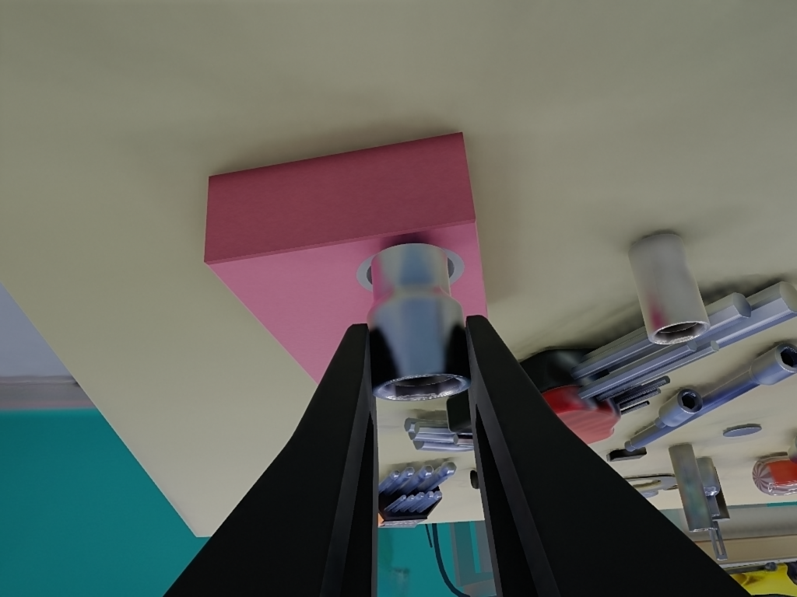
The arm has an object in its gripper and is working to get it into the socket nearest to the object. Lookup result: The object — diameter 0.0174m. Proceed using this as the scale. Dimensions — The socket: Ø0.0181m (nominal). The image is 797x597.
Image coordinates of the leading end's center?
[408, 260]

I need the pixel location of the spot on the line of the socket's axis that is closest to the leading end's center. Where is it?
[412, 288]

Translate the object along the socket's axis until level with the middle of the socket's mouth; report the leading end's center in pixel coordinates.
[407, 243]

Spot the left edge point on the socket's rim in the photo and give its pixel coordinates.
[366, 277]

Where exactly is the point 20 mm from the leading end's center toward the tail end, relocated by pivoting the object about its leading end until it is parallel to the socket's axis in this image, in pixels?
[418, 360]

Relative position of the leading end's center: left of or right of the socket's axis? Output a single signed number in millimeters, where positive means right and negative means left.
-0.1

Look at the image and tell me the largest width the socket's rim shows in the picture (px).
88 px

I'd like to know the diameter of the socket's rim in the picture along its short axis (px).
41 px

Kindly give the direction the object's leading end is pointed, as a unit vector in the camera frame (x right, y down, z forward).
[-0.09, -0.92, 0.38]

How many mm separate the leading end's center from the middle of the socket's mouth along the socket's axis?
3.6 mm

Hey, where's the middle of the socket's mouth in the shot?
[410, 272]

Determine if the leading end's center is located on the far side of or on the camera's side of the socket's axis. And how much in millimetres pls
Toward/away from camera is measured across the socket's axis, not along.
Camera's side, 11.9 mm

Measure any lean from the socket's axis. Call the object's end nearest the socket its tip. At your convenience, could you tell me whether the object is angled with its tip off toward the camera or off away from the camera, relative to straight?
Toward

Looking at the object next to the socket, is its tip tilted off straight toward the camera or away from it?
Its tip is tilted off toward the camera.
